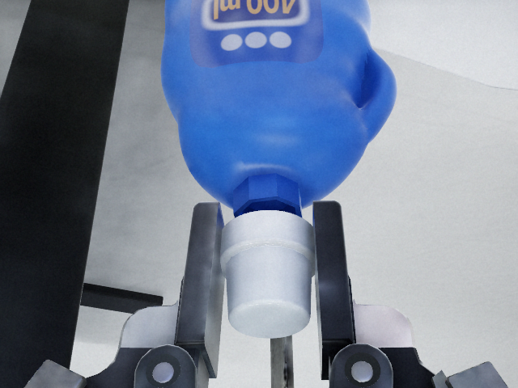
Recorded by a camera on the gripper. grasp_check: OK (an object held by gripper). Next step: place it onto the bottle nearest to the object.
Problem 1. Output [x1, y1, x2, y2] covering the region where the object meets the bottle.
[130, 108, 410, 388]
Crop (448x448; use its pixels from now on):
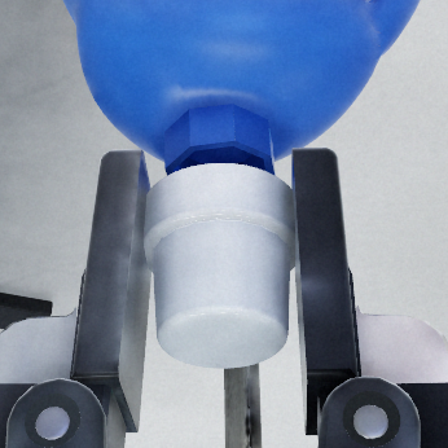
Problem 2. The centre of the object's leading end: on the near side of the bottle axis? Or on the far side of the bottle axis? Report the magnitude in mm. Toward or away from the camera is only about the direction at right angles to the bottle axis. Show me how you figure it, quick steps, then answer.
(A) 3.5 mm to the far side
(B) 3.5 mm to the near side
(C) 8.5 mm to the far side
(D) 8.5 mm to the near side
Leading end at x=220, y=207, bottle at x=220, y=175
Gap along the axis ≈ 12.3 mm
Pushed straight on, it lands at x=218, y=146
Its miss has a component of 29.3 px to the near side
Scale that way ≈ 3.46 px/mm
Offset = 29.3 / 3.46 = 8.5 mm
Answer: D
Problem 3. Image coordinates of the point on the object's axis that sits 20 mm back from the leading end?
x=223, y=319
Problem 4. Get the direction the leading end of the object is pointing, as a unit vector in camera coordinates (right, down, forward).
[-0.01, -0.79, 0.62]
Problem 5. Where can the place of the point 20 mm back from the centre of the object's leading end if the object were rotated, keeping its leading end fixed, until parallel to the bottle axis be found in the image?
x=224, y=320
